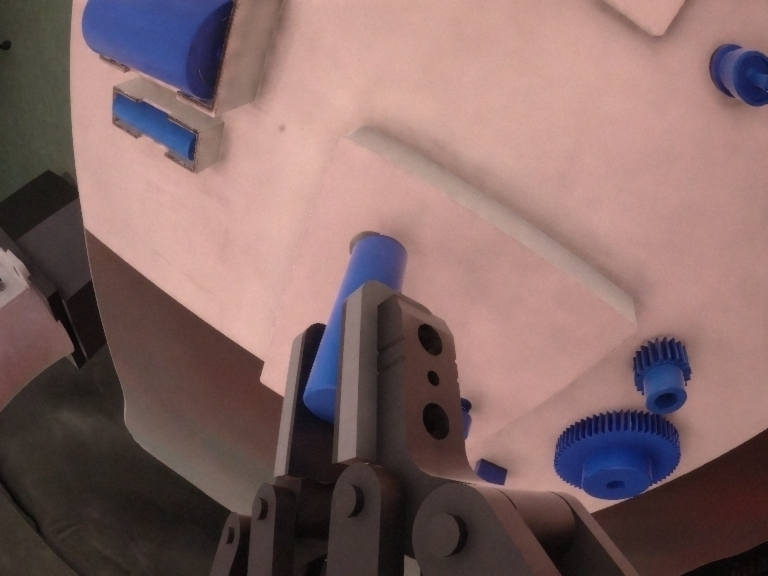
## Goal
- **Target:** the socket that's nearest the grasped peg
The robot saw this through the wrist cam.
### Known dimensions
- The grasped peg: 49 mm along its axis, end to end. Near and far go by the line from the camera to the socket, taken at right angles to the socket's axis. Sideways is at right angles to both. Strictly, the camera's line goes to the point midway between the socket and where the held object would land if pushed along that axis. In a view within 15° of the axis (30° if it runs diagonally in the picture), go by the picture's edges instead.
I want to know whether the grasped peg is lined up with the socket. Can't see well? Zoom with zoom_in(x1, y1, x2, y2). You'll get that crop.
zoom_in(300, 150, 470, 320)
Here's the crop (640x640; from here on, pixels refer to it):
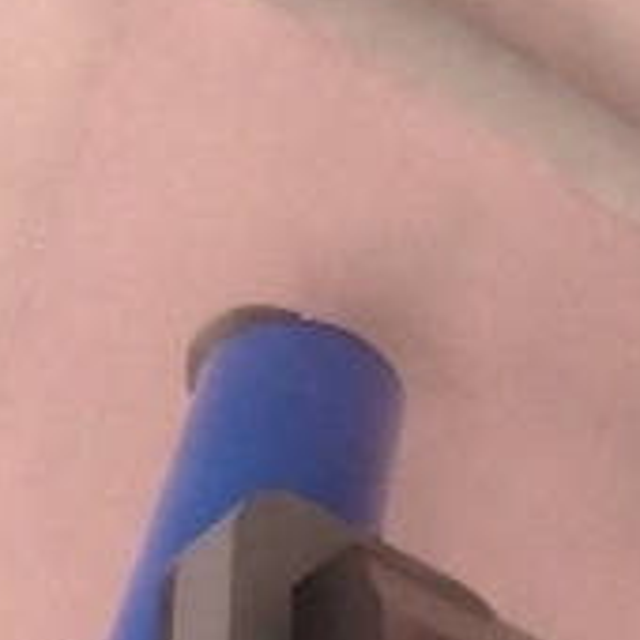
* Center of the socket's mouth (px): x=278, y=396
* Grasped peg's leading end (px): x=303, y=400
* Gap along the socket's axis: 8.8 mm
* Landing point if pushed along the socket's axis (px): x=343, y=342
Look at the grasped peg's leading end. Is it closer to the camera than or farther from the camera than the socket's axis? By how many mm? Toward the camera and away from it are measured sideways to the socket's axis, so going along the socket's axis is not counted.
8.5 mm closer
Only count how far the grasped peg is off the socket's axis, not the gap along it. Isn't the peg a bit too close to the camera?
Yes
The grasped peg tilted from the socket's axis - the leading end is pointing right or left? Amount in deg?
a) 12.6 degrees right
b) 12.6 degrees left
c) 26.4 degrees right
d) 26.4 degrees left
b
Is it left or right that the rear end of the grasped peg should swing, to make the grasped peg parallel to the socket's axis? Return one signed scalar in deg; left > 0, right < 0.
12.6
